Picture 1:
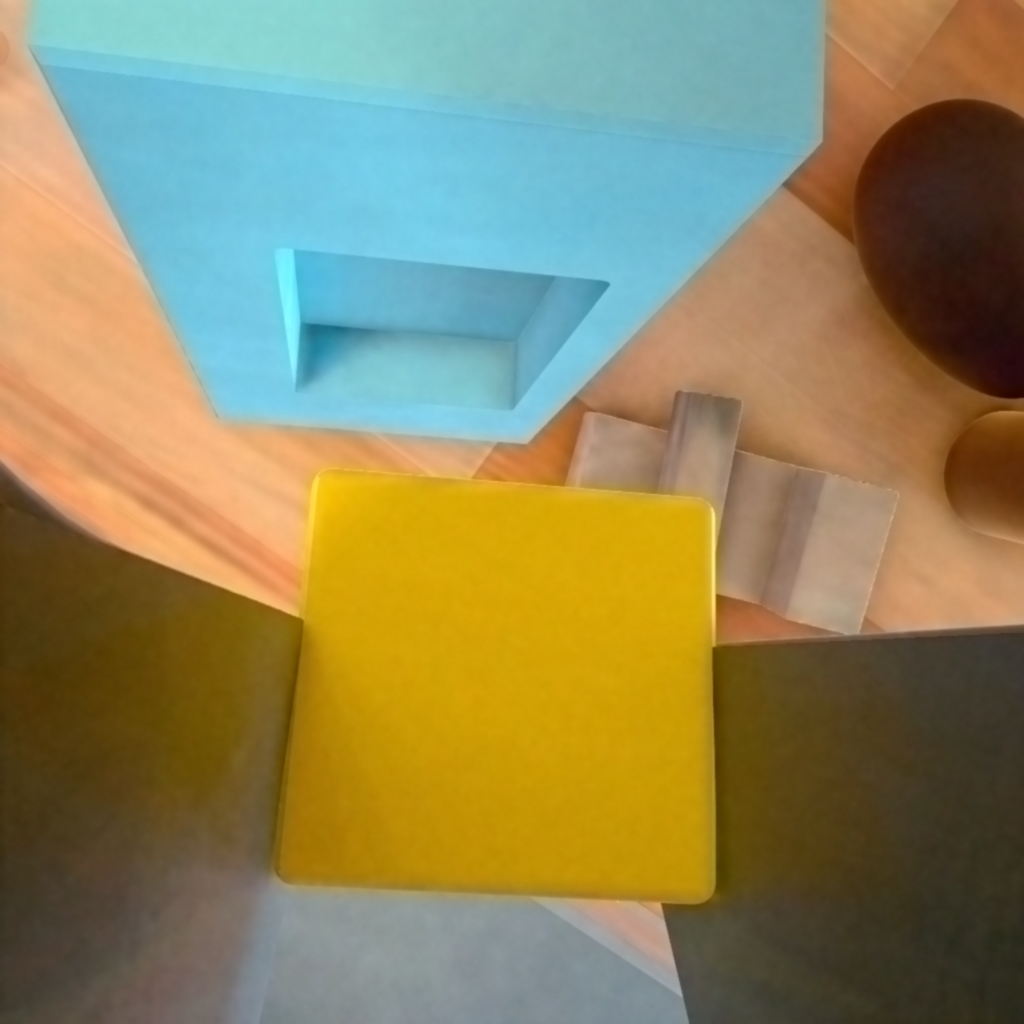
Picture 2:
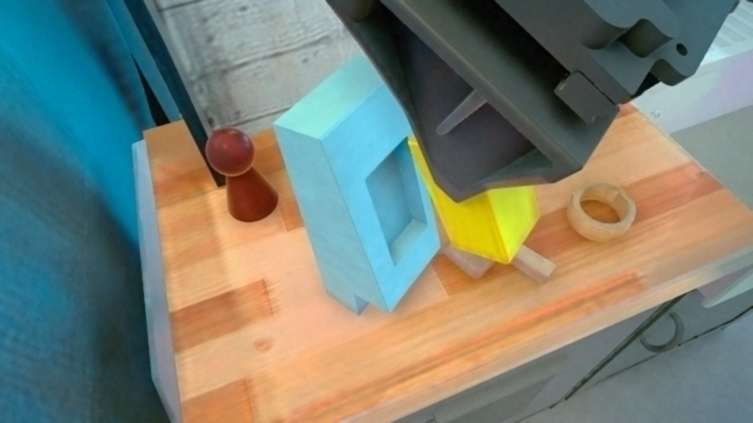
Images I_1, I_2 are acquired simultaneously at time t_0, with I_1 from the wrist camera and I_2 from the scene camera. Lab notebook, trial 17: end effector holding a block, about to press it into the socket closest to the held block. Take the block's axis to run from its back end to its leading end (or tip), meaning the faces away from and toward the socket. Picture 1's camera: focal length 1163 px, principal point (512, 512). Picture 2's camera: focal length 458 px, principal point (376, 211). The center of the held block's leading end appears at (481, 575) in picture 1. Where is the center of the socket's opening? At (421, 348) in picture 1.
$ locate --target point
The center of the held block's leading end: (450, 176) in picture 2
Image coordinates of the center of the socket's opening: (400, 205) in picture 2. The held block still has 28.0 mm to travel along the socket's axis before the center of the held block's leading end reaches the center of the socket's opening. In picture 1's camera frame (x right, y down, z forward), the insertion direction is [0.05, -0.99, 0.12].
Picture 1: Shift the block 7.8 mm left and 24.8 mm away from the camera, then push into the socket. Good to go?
No. Swing the block's back end 10 degrees away from the camera, pivoting on its leading end. Twist it 3 degrees clockwise, as seen from its back end. Then make that move, and slide it straight in.
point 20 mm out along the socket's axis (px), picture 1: (410, 516)
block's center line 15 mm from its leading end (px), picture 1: (472, 735)
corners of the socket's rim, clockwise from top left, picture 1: (273, 247), (613, 281), (512, 411), (295, 393)
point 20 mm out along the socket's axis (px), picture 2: (435, 219)
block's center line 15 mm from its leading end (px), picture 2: (481, 182)
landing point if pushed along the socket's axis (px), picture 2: (396, 158)
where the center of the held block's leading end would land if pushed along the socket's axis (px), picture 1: (497, 289)
